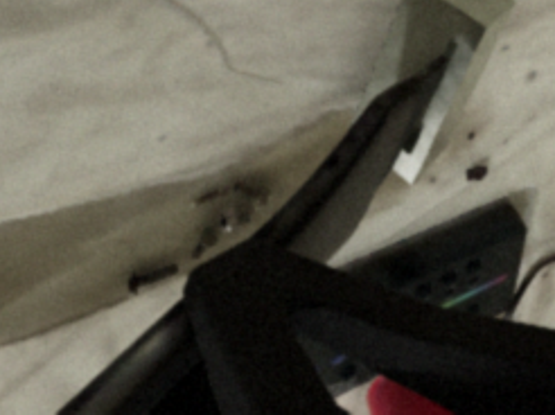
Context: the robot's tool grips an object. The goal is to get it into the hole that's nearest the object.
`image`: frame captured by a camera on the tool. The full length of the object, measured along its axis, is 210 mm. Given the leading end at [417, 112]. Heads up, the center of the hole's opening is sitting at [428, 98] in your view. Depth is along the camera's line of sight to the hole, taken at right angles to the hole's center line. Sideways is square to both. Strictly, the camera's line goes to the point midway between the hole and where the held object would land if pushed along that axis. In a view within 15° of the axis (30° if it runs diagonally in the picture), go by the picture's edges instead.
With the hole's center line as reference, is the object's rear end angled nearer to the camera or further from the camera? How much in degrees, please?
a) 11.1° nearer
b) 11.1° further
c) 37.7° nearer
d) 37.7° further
a
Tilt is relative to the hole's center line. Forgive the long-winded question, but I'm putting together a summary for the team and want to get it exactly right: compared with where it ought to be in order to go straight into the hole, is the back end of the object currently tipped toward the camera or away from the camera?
Toward
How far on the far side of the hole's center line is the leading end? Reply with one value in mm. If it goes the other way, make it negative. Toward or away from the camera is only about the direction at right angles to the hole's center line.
-0.3
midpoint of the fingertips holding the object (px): [193, 305]
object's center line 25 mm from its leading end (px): [380, 148]
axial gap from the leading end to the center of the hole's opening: 8.0 mm
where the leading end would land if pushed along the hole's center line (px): [430, 100]
